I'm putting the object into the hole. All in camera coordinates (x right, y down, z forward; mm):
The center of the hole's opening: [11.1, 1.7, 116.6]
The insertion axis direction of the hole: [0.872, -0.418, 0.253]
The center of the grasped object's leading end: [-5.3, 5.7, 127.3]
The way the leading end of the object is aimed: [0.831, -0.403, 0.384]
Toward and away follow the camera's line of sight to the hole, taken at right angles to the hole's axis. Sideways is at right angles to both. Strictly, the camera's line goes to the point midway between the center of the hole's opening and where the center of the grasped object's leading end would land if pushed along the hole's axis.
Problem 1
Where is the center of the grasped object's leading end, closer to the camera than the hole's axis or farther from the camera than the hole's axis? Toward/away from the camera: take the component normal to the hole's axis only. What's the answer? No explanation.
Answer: Farther
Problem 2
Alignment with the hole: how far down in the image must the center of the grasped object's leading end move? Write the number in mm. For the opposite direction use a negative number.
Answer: 4
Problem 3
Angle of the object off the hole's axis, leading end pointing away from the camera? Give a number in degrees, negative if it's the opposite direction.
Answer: 8
